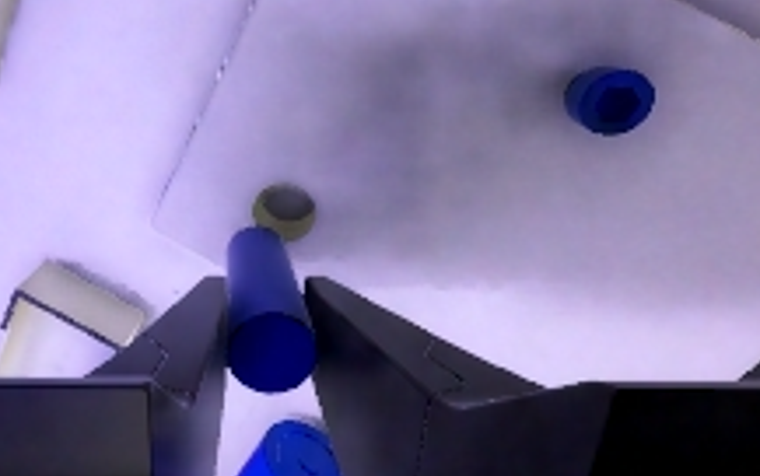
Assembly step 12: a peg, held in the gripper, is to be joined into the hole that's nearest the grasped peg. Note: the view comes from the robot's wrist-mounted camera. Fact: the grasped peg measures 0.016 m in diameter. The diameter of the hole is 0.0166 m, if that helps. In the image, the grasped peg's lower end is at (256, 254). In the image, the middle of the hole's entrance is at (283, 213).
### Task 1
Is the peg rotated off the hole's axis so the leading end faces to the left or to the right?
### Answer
left

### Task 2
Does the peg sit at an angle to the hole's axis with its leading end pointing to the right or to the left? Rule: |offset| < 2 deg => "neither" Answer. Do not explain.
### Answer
left

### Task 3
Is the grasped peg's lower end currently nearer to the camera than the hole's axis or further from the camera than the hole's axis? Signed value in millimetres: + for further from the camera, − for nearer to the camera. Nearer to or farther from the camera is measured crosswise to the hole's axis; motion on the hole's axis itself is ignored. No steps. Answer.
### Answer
9.6

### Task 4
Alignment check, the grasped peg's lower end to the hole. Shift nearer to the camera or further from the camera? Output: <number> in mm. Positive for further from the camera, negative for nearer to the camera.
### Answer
-9.6

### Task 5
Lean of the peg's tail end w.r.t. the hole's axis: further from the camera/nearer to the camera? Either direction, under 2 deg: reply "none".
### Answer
nearer

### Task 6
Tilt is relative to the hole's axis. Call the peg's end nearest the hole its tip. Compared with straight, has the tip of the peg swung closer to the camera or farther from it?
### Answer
farther

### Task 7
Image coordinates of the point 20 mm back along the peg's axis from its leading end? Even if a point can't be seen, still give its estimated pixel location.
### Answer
(261, 285)

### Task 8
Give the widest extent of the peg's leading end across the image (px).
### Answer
61

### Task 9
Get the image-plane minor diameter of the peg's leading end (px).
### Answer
57

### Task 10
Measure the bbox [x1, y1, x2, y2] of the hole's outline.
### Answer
[252, 183, 315, 241]

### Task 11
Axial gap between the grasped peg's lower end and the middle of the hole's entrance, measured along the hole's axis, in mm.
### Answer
8.8 mm

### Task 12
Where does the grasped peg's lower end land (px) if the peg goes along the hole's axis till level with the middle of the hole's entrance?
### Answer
(260, 240)

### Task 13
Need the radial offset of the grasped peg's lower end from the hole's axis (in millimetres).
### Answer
10.4
